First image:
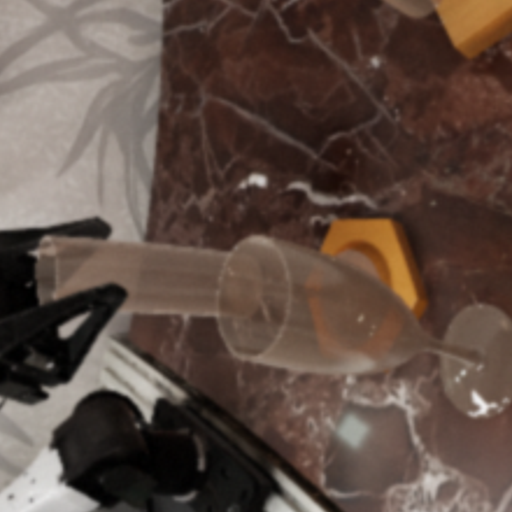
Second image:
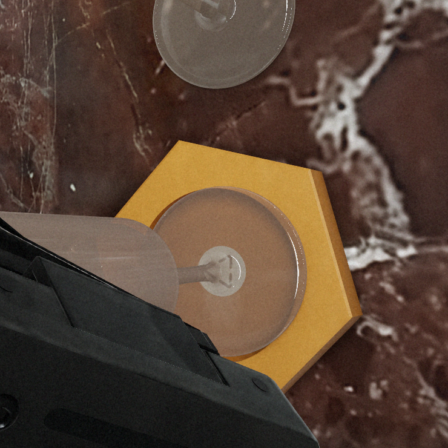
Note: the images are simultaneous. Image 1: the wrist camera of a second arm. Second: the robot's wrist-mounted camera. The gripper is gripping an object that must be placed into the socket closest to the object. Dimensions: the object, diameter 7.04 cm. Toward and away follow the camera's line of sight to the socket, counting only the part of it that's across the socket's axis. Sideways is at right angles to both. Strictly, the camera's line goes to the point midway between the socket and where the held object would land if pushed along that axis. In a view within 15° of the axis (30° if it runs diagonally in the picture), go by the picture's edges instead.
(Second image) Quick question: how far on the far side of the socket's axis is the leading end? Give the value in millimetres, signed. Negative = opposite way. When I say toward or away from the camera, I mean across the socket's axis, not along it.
-7.1
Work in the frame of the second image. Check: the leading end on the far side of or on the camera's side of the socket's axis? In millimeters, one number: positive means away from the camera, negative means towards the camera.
-7.1
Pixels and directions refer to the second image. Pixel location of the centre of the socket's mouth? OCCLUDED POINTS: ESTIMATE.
(213, 275)
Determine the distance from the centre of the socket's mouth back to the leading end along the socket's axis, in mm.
5.5 mm
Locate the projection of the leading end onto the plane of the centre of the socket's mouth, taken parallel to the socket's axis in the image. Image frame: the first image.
(355, 300)
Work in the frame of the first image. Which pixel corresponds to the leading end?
(350, 299)
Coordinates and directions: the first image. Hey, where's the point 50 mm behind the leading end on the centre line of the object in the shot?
(304, 292)
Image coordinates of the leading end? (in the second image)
(223, 270)
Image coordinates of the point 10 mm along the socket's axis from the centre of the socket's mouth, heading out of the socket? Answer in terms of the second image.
(203, 276)
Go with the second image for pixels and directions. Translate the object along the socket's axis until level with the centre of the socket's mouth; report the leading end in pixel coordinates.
(228, 270)
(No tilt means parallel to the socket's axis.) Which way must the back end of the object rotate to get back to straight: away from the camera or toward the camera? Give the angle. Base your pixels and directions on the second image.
Away from the camera, 5°
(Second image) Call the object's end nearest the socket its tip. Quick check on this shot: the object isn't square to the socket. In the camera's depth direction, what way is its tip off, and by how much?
Away from the camera, 5°
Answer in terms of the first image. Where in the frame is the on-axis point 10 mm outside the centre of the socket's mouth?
(347, 288)
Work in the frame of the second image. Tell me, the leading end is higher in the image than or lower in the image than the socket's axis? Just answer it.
higher
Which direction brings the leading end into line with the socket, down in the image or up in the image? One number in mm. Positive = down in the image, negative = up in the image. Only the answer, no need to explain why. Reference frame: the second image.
1.8
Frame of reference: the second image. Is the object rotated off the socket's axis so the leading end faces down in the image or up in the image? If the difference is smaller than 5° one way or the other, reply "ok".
ok
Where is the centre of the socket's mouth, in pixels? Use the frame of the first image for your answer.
(355, 290)
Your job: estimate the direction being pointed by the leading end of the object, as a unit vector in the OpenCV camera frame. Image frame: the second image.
[0.43, 0.04, 0.90]
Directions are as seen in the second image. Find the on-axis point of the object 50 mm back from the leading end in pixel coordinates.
(179, 275)
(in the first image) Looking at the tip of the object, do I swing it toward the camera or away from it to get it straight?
Away
